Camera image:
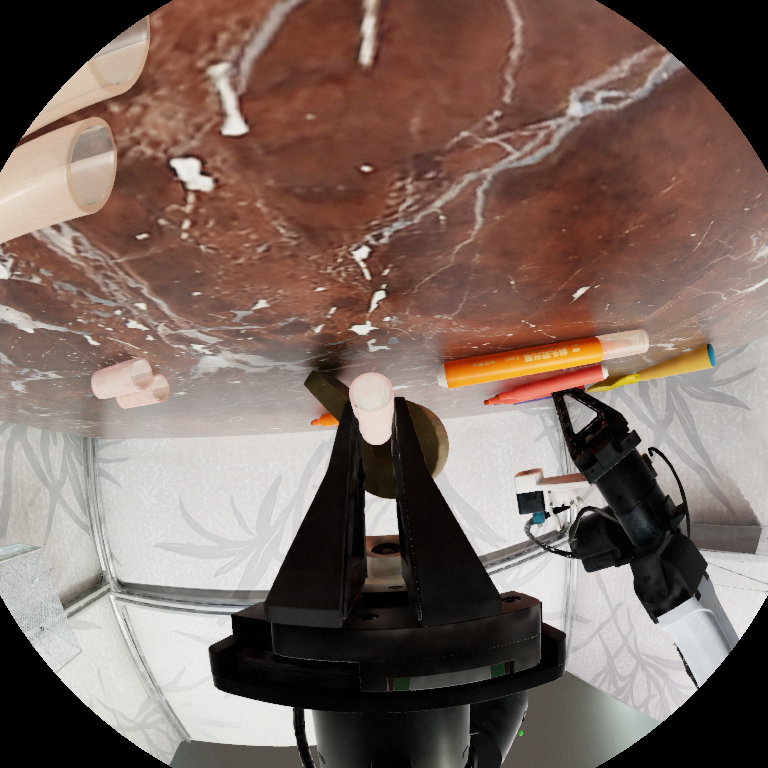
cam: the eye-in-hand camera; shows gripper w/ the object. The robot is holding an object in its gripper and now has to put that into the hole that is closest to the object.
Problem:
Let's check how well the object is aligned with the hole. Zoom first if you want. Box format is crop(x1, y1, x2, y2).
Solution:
crop(290, 350, 460, 520)
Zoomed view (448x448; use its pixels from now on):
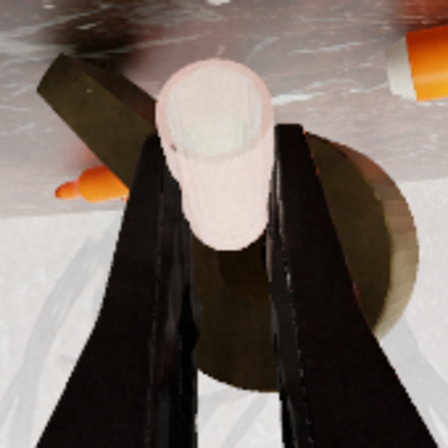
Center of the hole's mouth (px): (259, 259)
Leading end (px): (228, 208)
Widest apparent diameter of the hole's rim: 88 px
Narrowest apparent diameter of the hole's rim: 83 px
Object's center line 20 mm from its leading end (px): (221, 160)
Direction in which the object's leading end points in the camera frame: [0.03, 0.47, 0.88]
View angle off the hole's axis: 21 degrees
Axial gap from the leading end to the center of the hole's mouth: 9.3 mm
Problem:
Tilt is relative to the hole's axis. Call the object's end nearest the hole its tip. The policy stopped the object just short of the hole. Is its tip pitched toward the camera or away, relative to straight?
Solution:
Its tip is pitched away from the camera.
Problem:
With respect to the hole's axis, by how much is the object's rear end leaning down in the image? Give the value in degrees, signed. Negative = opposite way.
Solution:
-18
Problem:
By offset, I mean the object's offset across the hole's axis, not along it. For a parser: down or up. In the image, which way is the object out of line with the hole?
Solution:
up
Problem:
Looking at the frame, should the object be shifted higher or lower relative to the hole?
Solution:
Lower
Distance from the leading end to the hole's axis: 9.0 mm
